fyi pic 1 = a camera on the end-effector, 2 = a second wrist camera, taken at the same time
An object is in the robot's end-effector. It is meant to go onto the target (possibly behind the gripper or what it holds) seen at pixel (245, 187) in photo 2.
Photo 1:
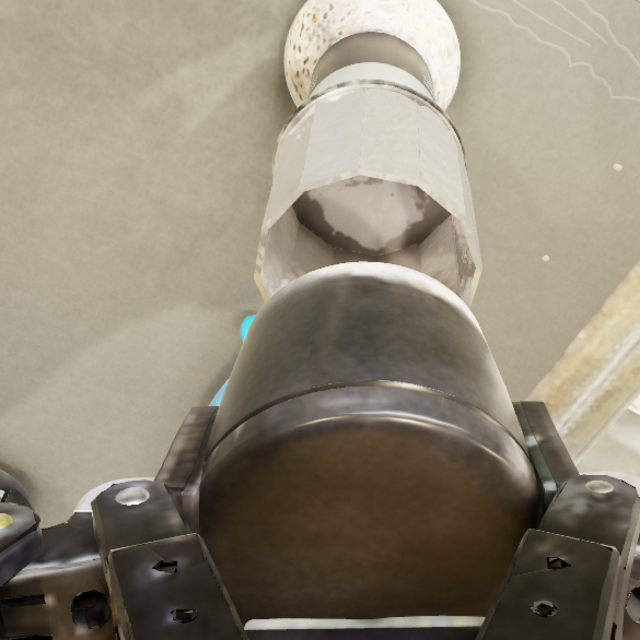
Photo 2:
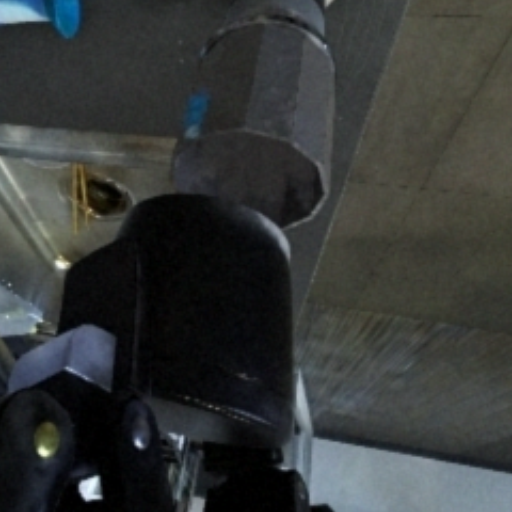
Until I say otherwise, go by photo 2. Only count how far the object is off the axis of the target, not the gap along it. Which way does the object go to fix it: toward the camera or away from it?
Toward the camera, 6.3 mm.
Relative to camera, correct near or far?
Near
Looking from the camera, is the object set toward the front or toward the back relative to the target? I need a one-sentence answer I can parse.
It is set toward the back.
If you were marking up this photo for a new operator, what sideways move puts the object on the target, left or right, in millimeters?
Right, 9.0 mm
